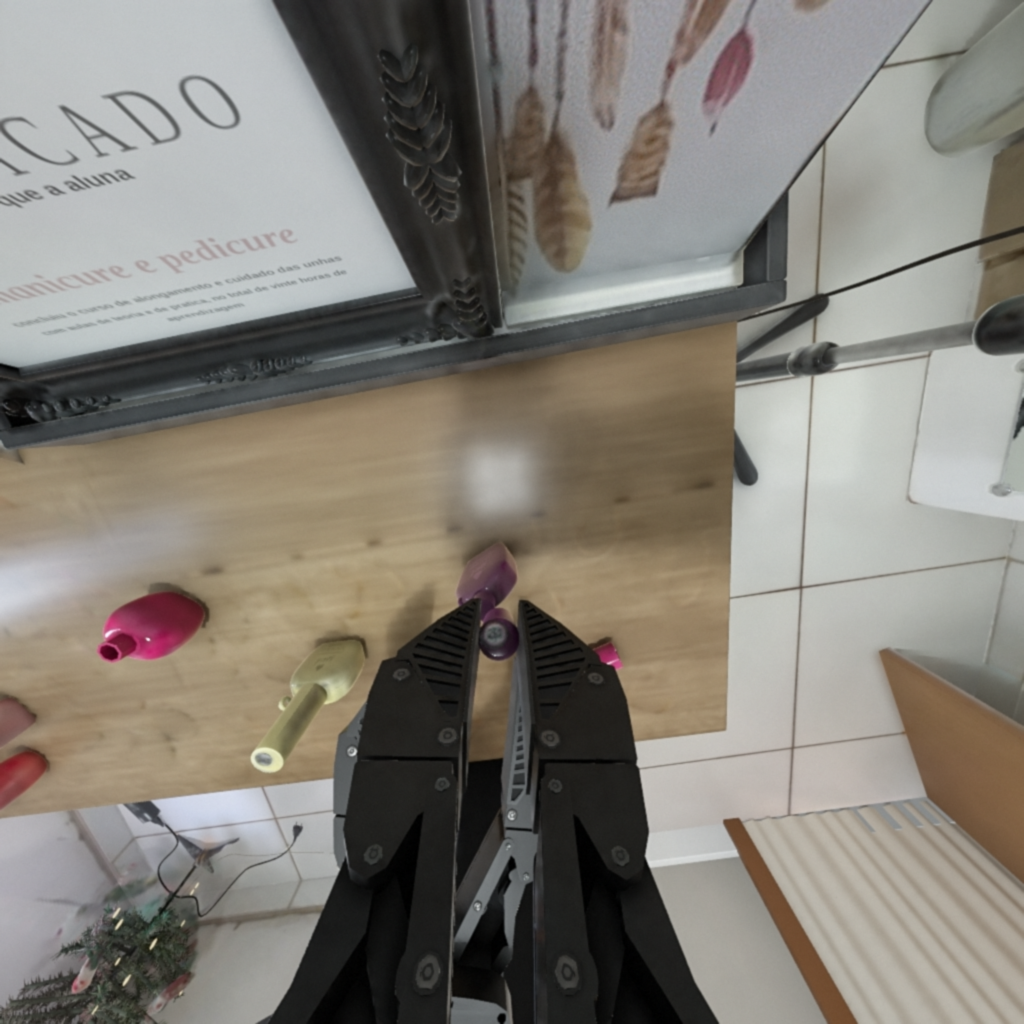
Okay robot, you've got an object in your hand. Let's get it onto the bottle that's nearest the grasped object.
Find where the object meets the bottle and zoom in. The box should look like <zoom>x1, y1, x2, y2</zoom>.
<zoom>430, 580, 580, 730</zoom>
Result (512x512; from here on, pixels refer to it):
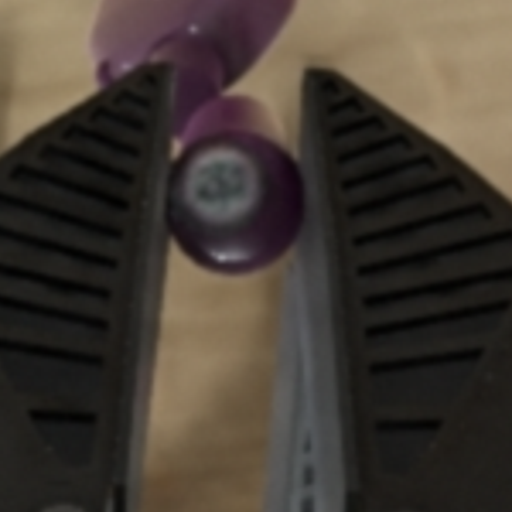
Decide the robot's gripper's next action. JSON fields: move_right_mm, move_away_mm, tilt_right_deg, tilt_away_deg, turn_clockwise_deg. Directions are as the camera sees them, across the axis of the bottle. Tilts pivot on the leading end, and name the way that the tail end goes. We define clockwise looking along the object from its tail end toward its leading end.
{"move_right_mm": -8.2, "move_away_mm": -4.2, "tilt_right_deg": 0, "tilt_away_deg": 20, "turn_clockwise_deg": 0}
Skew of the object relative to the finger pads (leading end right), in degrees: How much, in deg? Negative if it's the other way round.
0
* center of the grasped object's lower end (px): [234, 146]
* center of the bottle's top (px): [182, 101]
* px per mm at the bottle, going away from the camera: 6.0
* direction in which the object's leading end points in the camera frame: [-0.04, 0.08, 1.00]
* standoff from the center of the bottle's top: 4.1 mm
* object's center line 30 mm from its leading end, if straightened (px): [228, 284]
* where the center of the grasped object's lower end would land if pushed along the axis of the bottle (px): [235, 130]
